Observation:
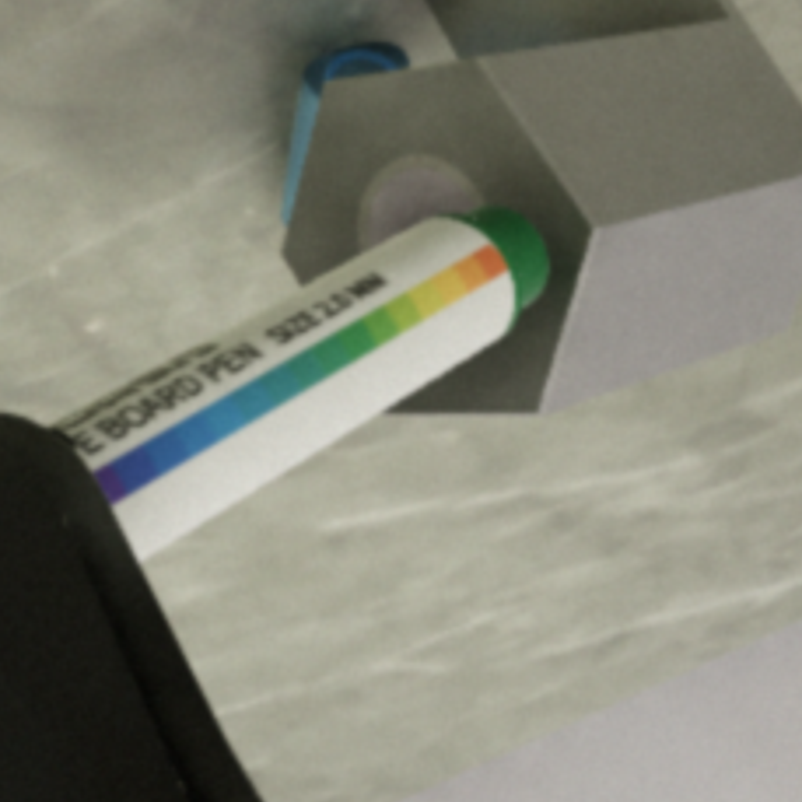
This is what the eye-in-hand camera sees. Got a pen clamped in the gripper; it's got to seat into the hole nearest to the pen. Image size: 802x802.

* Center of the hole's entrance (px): (426, 242)
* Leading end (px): (503, 254)
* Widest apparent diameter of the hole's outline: 150 px
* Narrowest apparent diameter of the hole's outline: 115 px
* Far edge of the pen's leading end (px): (461, 264)
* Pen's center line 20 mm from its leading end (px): (367, 333)
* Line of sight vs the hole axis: 39.1°
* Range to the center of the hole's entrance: 19.0 cm
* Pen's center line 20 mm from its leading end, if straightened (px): (348, 294)
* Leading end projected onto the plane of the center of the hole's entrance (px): (517, 250)

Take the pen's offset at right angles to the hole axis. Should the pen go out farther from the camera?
Yes

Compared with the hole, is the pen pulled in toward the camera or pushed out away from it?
Pulled in

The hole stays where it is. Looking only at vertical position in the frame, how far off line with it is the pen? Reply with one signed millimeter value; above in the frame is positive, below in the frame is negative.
-2.5 mm

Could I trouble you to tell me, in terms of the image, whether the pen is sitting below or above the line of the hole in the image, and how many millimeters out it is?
Below, 2.5 mm

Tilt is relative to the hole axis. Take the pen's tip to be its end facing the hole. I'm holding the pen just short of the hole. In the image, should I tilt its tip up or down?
Down

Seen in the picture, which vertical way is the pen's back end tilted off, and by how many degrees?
Down, 9.3°

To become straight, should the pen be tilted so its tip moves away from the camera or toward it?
It should be tilted so its tip moves toward the camera.
